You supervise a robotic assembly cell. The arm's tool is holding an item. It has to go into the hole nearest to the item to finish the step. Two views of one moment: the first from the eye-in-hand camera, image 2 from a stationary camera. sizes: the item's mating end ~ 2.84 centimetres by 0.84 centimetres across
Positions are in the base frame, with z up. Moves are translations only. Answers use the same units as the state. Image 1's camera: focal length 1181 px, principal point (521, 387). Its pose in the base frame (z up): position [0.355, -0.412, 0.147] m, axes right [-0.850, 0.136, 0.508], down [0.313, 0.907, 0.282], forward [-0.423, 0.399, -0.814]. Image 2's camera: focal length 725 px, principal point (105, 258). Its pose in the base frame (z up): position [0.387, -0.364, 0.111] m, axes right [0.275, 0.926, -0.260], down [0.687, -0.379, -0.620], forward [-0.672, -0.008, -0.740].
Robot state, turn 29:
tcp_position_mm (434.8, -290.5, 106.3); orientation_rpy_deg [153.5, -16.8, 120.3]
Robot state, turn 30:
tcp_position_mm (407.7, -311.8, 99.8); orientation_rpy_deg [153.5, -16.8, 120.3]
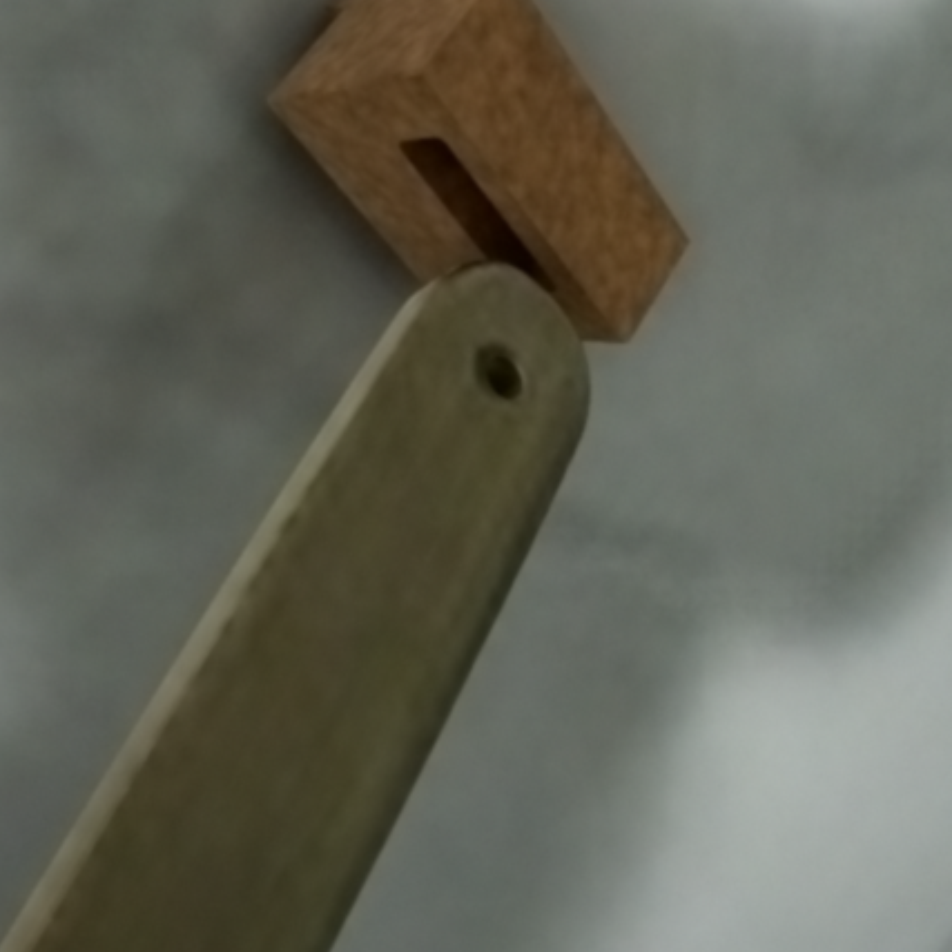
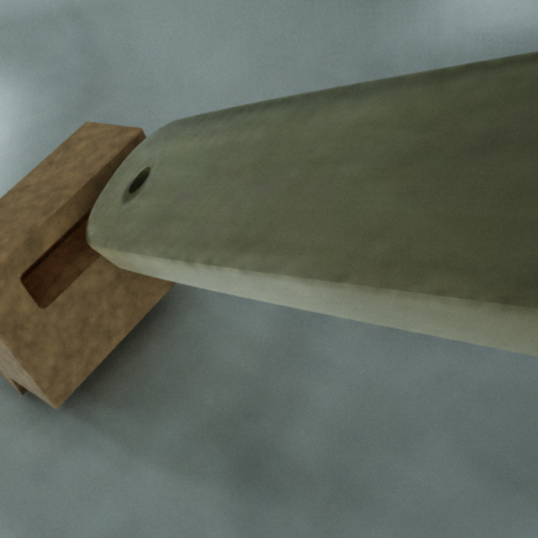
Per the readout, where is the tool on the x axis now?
407.7 mm
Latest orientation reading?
[153.5, -16.8, 120.3]
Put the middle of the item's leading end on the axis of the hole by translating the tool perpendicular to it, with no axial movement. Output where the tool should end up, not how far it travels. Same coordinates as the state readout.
(414.8, -320.9, 94.4)
